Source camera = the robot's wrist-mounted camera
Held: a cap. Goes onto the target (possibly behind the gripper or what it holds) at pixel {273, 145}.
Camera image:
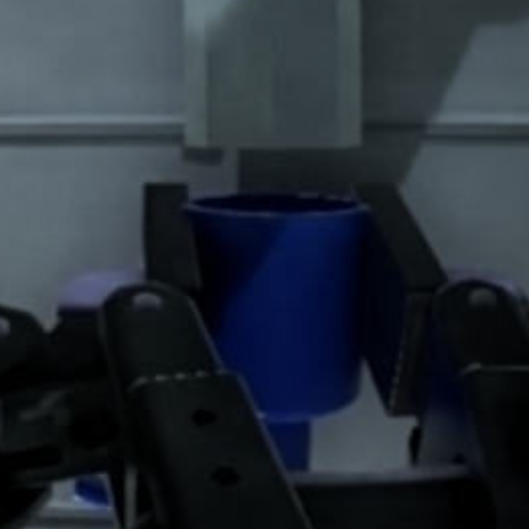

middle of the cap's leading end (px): (274, 203)
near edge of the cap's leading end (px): (274, 215)
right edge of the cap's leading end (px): (372, 204)
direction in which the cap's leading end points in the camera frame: [0.00, -1.00, -0.08]
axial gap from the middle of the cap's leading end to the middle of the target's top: 9 mm
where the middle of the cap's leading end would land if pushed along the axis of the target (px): (275, 142)
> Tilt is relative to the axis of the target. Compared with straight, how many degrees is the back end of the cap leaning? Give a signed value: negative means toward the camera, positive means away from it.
+1.6°
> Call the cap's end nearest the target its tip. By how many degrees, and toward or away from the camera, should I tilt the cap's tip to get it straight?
1.6 degrees, away from the camera.
